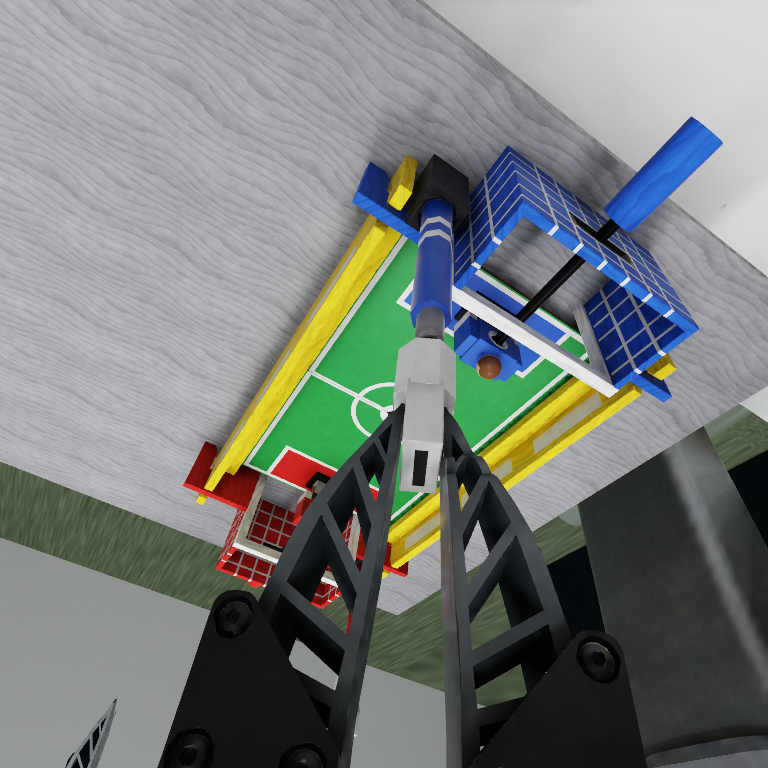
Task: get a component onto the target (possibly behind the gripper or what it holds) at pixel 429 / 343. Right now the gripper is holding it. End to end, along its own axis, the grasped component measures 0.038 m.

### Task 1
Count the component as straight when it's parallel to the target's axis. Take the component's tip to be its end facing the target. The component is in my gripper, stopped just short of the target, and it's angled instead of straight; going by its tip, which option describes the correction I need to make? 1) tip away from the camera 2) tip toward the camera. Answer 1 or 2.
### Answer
1
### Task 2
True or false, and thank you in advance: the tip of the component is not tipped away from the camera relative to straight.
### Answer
True
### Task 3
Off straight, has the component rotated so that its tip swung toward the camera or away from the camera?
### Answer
Toward the camera
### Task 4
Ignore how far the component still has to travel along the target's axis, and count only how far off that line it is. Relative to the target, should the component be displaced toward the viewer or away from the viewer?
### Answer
Toward the viewer
